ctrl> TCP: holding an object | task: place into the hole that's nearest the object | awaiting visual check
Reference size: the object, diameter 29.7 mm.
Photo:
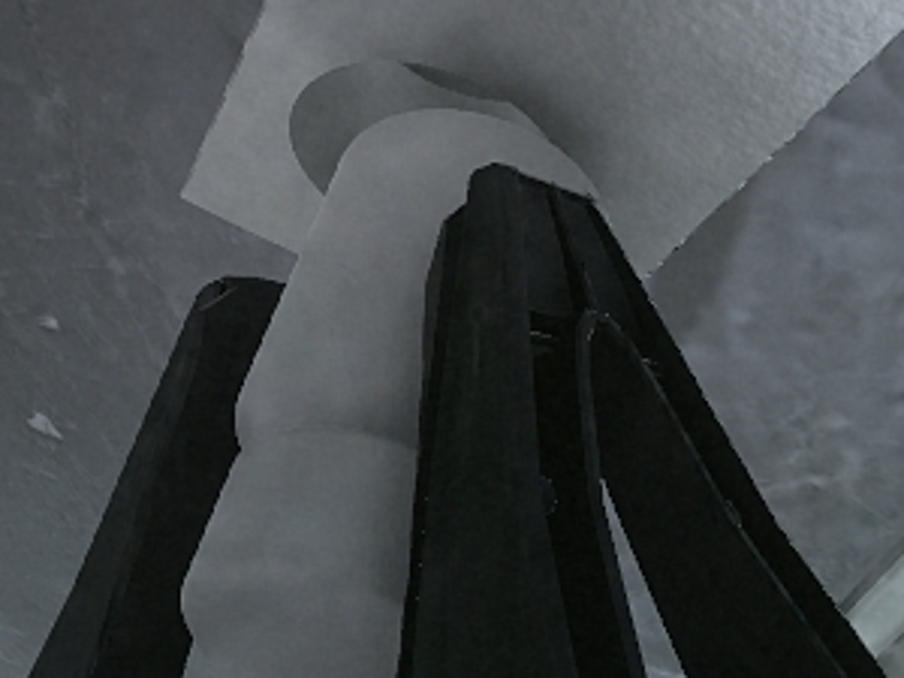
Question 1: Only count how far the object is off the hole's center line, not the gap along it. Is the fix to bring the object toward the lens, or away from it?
Away from the lens, 2.5 mm.
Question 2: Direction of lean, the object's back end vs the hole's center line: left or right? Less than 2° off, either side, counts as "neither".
neither
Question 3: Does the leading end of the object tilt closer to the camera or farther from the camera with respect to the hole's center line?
farther
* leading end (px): (473, 202)
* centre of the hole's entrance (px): (423, 164)
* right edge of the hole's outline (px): (562, 213)
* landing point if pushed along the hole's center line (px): (483, 170)
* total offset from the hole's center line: 6.9 mm
